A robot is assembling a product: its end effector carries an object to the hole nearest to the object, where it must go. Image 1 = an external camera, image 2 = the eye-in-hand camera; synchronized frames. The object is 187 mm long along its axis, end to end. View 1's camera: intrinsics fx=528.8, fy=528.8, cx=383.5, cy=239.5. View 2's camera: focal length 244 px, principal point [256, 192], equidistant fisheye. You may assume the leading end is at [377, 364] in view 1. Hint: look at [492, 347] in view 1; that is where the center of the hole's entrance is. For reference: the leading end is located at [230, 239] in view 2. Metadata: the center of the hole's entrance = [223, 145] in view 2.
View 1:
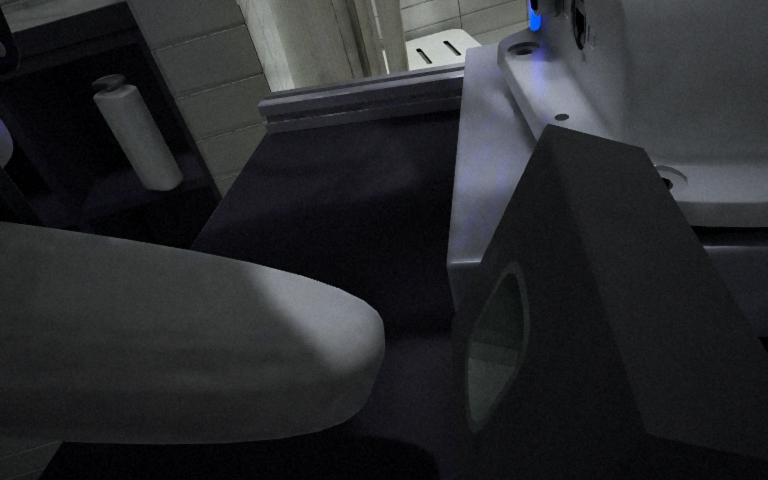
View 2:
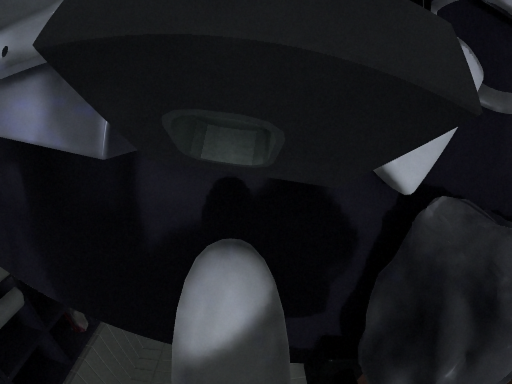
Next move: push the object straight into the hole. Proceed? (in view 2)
No. Swing the object's back end 7.2 degrees left, pivoting on its leading end. Move the object 7 mm left and 8 mm towards the camera. Then guide it straight in.
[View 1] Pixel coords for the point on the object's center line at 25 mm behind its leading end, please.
[279, 354]
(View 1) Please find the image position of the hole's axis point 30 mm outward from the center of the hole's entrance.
[380, 322]
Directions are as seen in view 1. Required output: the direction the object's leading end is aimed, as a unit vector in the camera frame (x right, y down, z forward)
[0.98, 0.14, 0.17]
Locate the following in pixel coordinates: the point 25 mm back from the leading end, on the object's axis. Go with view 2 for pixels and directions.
[230, 312]
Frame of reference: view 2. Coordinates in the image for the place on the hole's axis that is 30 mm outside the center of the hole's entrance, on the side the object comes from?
[208, 242]
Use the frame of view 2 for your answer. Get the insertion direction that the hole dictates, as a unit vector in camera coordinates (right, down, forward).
[0.13, -0.98, 0.18]
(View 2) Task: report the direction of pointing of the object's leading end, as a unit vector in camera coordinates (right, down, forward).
[0.01, -0.99, 0.16]
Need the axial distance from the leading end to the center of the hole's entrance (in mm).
28
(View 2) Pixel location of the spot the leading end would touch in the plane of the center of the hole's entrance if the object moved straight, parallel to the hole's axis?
[243, 156]
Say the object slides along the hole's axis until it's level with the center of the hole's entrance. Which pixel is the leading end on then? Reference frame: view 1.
[482, 386]
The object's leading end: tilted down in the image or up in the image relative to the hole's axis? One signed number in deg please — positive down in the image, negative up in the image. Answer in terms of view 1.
-5.9
